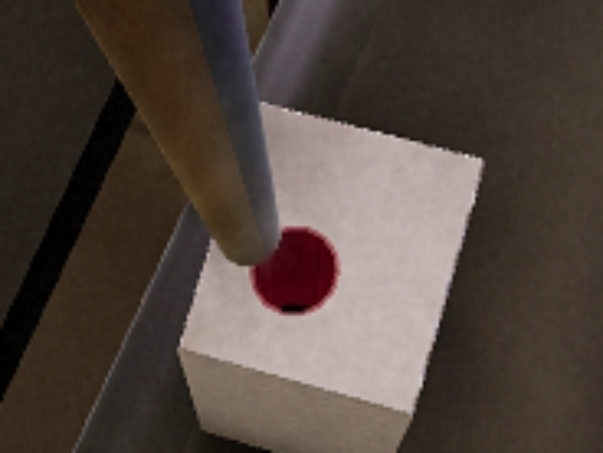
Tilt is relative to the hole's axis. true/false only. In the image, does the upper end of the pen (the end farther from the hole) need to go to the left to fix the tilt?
false

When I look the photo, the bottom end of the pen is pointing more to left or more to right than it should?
right

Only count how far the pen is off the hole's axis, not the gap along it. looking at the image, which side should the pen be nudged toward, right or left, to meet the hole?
right

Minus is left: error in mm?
-2.9 mm

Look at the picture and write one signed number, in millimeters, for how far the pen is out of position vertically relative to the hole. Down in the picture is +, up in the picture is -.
+3.2 mm
